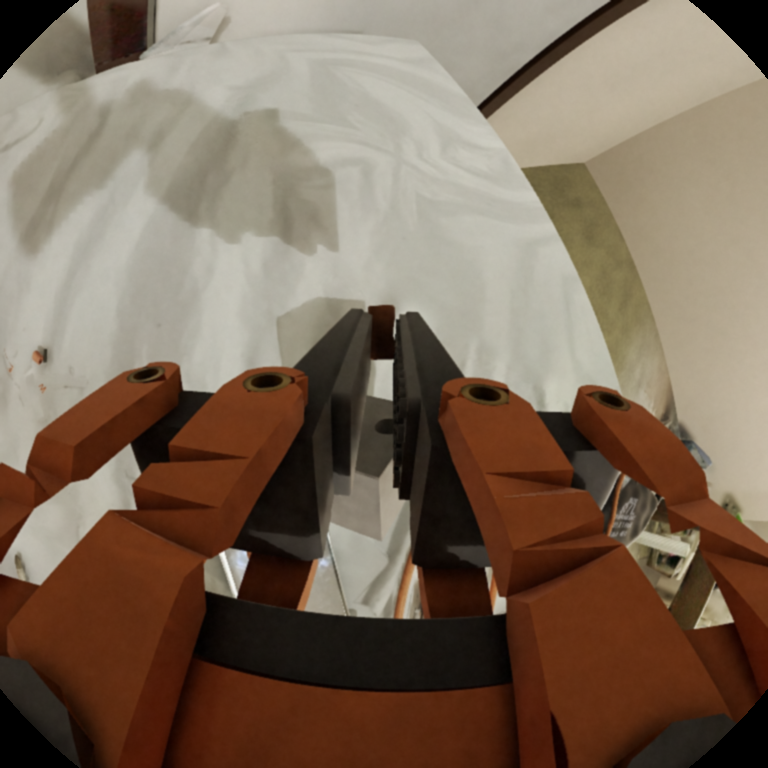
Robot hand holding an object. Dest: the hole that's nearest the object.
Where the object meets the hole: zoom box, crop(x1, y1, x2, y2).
crop(260, 240, 540, 520)
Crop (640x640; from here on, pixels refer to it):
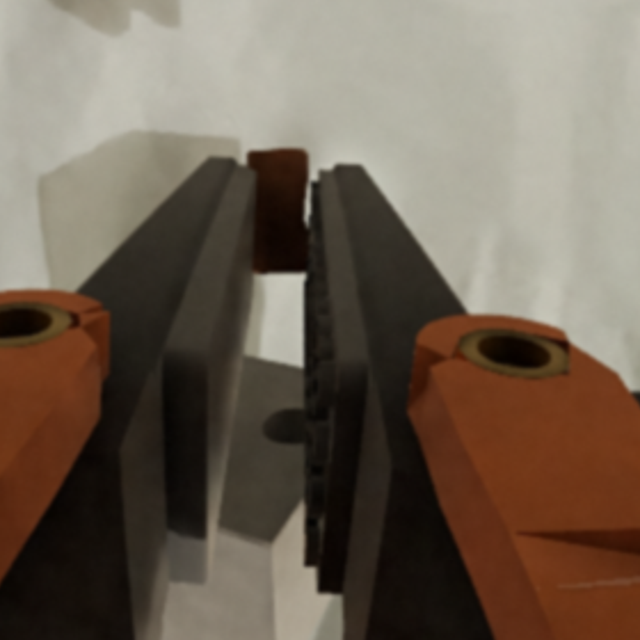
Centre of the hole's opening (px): (295, 425)
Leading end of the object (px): (281, 274)
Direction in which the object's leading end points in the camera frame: [0.03, 0.98, 0.21]
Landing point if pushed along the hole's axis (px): (286, 458)
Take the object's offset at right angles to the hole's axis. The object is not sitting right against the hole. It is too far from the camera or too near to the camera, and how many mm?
Too near to the camera, by 9.1 mm.
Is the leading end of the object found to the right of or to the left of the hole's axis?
Left
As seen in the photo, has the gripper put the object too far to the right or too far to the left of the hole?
It has put it too far to the left.
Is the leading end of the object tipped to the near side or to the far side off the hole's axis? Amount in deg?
Near side, 15°
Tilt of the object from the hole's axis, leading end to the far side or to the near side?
Near side
